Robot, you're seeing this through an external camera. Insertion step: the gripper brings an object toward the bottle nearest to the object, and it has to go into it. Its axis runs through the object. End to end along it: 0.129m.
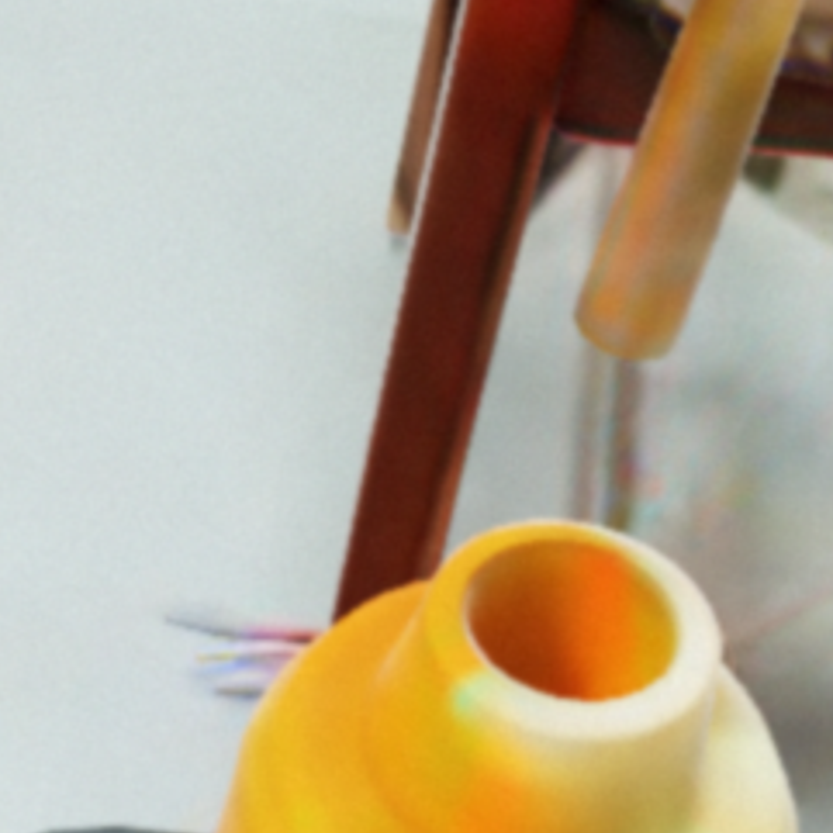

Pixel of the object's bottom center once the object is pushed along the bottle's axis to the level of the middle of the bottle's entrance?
[542, 608]
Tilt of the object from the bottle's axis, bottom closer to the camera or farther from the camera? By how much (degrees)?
1° farther
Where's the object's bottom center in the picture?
[623, 334]
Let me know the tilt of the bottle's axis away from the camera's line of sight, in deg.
44
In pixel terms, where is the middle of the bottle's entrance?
[573, 620]
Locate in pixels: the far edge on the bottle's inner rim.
[594, 547]
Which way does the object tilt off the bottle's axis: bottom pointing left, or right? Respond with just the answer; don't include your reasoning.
left
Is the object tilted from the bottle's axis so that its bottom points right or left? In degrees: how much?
2° left
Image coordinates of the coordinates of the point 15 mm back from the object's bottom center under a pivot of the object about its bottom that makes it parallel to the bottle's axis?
[677, 149]
